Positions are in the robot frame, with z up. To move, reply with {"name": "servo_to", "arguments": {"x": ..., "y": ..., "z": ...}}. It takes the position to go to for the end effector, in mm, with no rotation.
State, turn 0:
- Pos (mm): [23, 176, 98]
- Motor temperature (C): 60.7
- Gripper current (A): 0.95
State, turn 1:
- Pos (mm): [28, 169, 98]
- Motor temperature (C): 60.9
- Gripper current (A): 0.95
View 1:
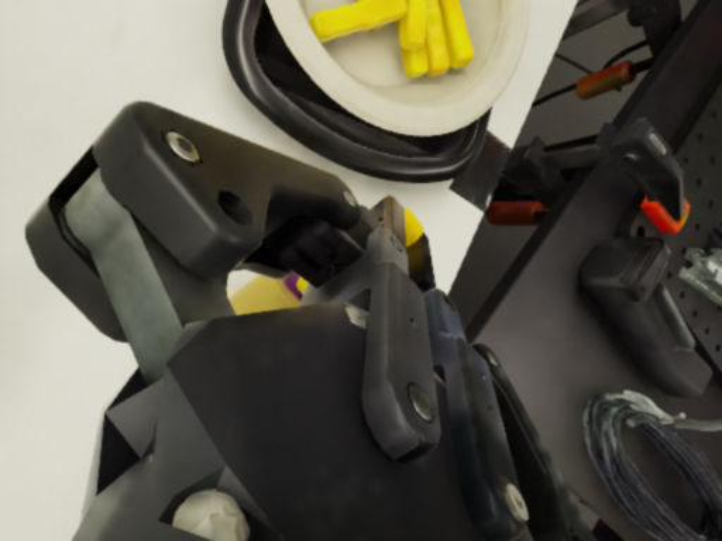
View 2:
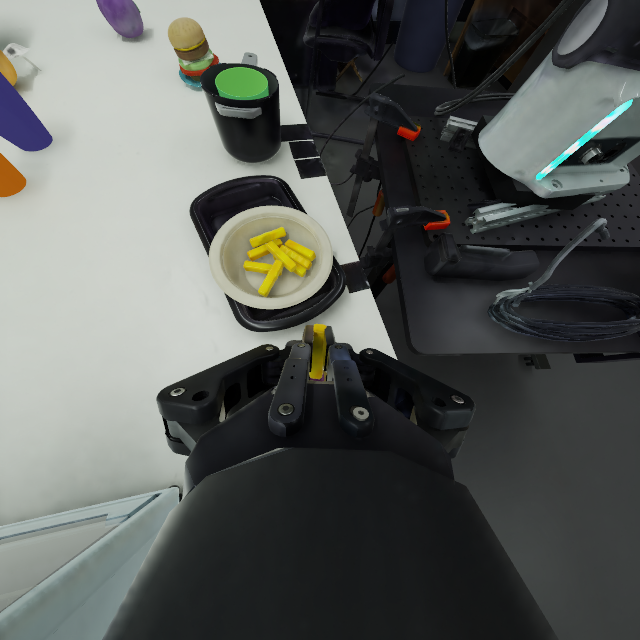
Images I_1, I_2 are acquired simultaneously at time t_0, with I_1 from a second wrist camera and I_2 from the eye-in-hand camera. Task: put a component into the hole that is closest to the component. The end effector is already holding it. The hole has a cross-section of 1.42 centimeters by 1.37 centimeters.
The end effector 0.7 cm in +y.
{"name": "servo_to", "arguments": {"x": 28, "y": 176, "z": 98}}

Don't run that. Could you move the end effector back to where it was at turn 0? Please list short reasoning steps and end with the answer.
Now at [28, 169, 98]
Move by [-5, 7, 0]
x: 28 - 5 = 23
y: 169 + 7 = 176
z: 98 + 0 = 98
=> {"name": "servo_to", "arguments": {"x": 23, "y": 176, "z": 98}}
